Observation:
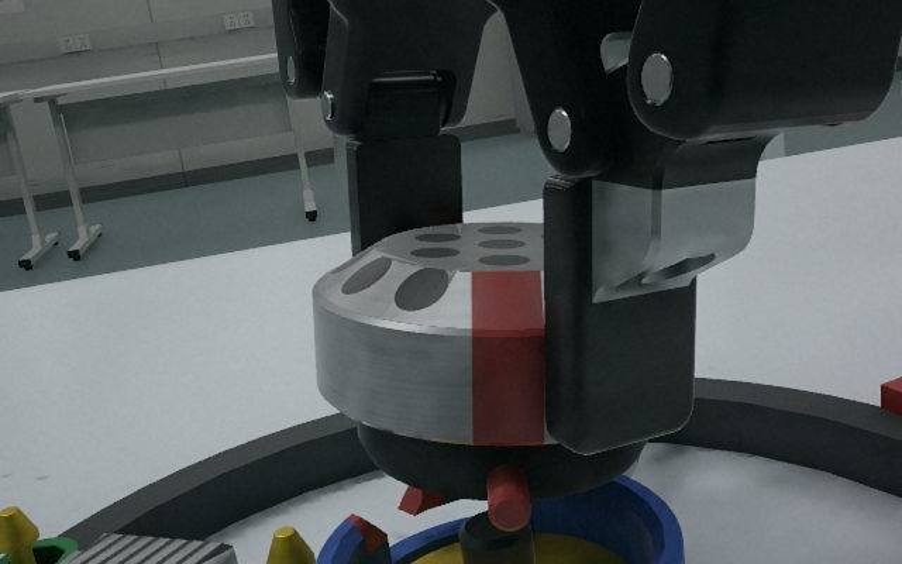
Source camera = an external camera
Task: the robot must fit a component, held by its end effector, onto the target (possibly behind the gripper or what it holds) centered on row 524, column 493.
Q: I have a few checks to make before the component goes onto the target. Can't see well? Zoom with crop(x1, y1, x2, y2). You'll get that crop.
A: crop(190, 44, 710, 564)
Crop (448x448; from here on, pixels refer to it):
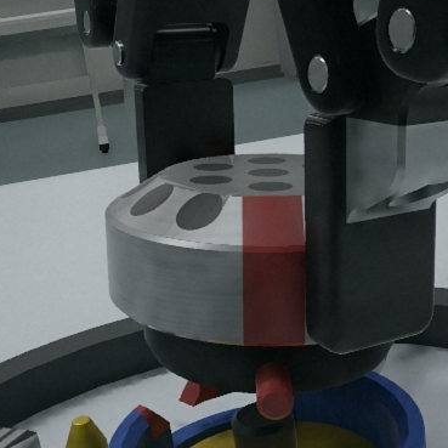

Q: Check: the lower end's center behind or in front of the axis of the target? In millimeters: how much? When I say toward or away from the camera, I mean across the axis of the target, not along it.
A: Behind, 12.8 mm

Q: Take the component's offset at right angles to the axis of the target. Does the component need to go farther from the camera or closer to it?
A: Closer to the camera, by 12.8 mm.

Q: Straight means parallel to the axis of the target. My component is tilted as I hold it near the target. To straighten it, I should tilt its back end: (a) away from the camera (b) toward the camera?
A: b

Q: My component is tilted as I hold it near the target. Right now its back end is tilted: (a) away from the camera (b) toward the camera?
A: a
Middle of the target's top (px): [261, 413]
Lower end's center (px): [269, 343]
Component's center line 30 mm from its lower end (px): [268, 198]
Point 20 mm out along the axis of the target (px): [247, 317]
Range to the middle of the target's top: 16.6 cm
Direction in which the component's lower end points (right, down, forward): [0.02, 0.97, 0.23]
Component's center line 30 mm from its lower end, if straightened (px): [250, 201]
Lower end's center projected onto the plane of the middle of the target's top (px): [274, 379]
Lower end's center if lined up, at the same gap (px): [255, 374]
